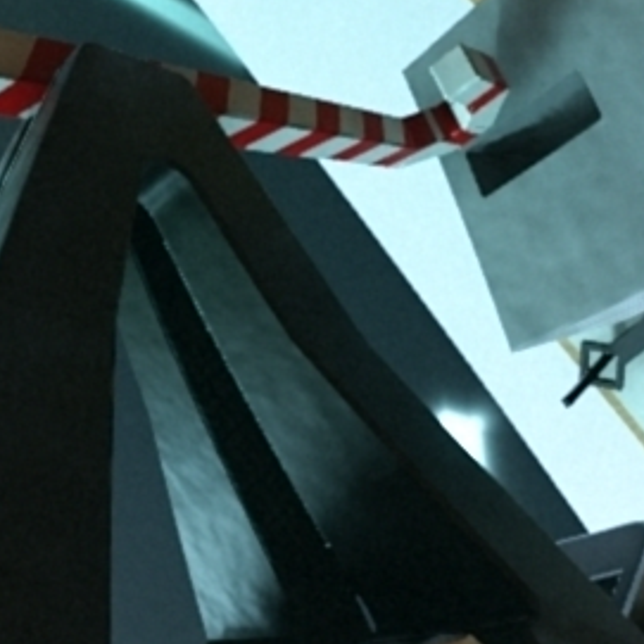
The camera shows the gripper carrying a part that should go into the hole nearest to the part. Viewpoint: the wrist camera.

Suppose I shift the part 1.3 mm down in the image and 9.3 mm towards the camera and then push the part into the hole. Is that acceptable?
No. Tilt the part's rear end 4 degrees down in the image and 9 degrees away from the camera, pivoting on its leading end. Twist it 3 degrees clockwise, as seen from its rear end. Then make that move, and slide it straight in.

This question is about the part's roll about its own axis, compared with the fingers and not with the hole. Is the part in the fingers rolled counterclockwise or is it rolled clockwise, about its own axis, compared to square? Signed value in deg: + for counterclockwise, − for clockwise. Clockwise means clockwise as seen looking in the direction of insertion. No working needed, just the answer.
2

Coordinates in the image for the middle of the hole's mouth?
(529, 136)

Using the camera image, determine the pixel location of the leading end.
(468, 121)

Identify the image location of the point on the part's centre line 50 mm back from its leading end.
(267, 69)

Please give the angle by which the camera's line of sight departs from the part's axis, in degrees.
29 degrees

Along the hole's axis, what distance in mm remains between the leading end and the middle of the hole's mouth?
5.7 mm

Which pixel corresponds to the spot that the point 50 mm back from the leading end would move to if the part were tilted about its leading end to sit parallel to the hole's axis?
(226, 92)

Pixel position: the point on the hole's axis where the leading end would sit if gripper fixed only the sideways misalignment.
(511, 134)

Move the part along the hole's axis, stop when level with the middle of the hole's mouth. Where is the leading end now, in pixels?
(487, 123)
